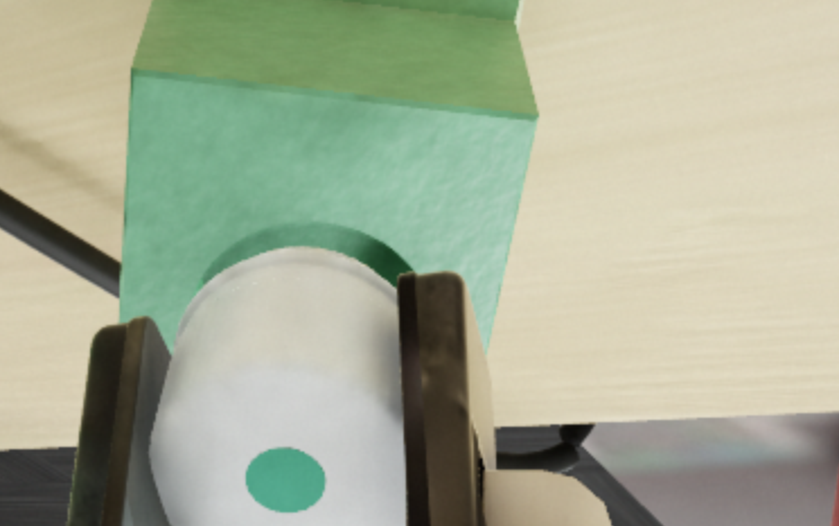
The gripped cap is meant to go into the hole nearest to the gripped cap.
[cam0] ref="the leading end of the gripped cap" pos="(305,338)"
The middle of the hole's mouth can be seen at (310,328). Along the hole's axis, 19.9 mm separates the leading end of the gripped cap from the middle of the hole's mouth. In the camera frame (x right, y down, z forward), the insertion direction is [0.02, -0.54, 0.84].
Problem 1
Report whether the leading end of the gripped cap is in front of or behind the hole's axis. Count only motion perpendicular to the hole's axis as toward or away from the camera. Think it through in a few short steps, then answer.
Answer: Leading end at (305,338), hole at (310,328)
Gap along the axis ≈ 19.9 mm
Pushed straight in, it lands at (309,255)
Its miss has a component of 72.7 px toward the viewer
Scale that way ≈ 6.22 px/mm
Offset = 72.7 / 6.22 = 11.7 mm
Final answer: In front

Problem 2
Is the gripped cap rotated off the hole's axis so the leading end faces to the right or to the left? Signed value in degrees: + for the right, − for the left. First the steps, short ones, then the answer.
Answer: Leading end at (305,338)
20 mm back along its center line: (292,432)
If it were straight, that would be at (301,439)
The difference has a component of 9.1 px to the left
At about 9.02 px/mm, that's 9.1 / 9.02 = 1.0 mm
Its tail end leans asin(1.0 / 20) = 3° that way, so its leading end points to the right
Final answer: 3

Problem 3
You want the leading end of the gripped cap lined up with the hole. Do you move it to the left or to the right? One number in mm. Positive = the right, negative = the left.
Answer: 0.6

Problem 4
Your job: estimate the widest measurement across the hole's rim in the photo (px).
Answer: 243

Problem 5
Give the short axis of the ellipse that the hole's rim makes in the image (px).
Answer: 202

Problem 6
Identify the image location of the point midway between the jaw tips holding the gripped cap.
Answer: (291,344)

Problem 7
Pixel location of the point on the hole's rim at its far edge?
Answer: (306,425)

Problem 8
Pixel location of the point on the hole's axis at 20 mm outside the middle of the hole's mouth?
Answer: (307,415)

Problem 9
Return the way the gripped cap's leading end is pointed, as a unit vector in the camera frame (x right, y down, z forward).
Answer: [0.07, -0.51, 0.86]

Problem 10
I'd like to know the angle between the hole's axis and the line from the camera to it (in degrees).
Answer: 34
